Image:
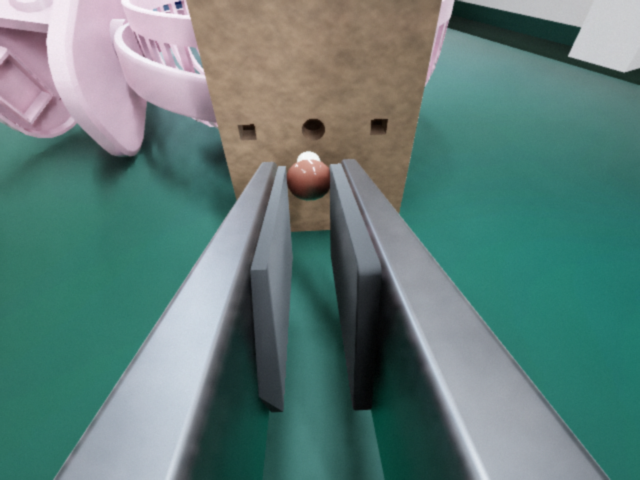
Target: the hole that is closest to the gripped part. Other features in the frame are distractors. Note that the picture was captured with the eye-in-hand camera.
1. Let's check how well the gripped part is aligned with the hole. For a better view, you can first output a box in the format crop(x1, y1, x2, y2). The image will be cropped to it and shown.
crop(260, 100, 380, 220)
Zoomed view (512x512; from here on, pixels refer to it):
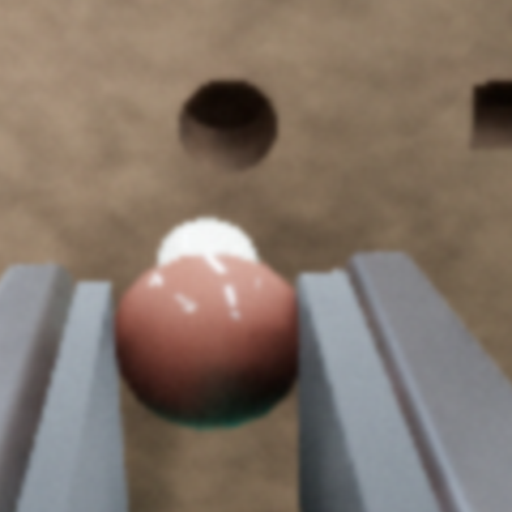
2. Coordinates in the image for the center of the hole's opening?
[227, 127]
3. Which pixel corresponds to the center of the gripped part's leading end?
[207, 265]
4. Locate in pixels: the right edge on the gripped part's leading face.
[257, 262]
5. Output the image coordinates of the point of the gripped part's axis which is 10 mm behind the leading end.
[211, 349]
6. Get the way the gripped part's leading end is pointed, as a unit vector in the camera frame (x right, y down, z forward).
[-0.05, -0.70, 0.71]
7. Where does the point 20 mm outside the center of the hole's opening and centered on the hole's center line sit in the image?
[238, 265]
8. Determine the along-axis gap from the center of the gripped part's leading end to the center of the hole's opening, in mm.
20 mm
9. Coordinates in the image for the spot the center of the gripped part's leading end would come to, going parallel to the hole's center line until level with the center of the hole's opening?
[201, 129]
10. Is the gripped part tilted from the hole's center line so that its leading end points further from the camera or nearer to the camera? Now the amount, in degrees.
Further, 1°
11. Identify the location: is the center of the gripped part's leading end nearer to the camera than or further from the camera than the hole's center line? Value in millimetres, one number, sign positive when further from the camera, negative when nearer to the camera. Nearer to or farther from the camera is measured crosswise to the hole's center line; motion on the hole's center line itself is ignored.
0
